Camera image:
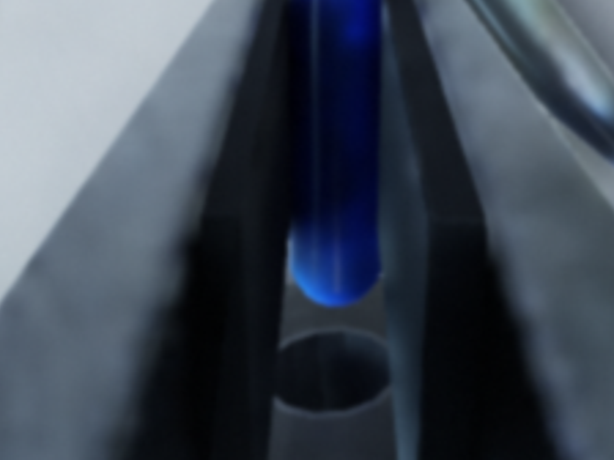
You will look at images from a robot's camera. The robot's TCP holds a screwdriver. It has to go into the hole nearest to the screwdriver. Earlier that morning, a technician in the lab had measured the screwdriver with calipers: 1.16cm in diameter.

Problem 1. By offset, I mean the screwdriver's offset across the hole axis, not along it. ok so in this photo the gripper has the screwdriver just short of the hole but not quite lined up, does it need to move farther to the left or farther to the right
farther to the left
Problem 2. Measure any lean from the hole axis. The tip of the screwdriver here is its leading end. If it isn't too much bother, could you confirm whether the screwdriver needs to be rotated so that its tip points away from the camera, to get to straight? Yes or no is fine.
No
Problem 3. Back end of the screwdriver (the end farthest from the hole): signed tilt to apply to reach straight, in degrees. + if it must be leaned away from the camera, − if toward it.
5°
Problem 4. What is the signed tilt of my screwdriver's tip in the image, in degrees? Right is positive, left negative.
-5°
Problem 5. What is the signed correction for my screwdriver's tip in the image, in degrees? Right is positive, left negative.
5°
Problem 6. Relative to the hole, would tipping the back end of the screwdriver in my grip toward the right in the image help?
No
